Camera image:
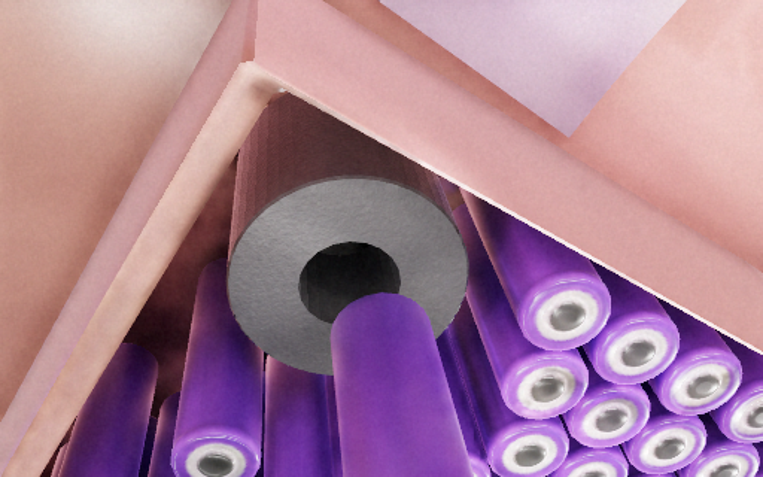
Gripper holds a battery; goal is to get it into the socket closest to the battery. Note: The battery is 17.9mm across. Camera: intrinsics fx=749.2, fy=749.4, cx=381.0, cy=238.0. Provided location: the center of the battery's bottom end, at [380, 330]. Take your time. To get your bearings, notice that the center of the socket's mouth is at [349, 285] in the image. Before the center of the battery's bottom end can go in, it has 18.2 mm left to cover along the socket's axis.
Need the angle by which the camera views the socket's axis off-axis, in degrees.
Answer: 36°
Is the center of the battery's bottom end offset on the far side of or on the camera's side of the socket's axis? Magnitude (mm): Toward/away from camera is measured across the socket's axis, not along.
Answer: Camera's side, 2.0 mm
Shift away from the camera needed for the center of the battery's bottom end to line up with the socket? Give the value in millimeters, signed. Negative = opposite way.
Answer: 2.0
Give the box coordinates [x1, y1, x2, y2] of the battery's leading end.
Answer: [330, 289, 429, 369]
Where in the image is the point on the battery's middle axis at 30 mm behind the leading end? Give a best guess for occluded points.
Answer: [404, 458]
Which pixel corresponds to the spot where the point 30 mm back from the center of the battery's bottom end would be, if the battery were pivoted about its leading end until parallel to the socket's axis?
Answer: [404, 460]
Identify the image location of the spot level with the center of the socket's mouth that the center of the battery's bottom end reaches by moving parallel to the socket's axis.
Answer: [369, 273]
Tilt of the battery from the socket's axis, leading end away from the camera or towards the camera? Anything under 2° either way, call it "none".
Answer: none
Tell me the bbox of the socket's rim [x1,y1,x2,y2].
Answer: [298, 241, 401, 326]
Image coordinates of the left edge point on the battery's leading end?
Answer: [330, 339]
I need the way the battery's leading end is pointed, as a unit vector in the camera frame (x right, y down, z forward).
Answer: [-0.12, -0.51, 0.85]
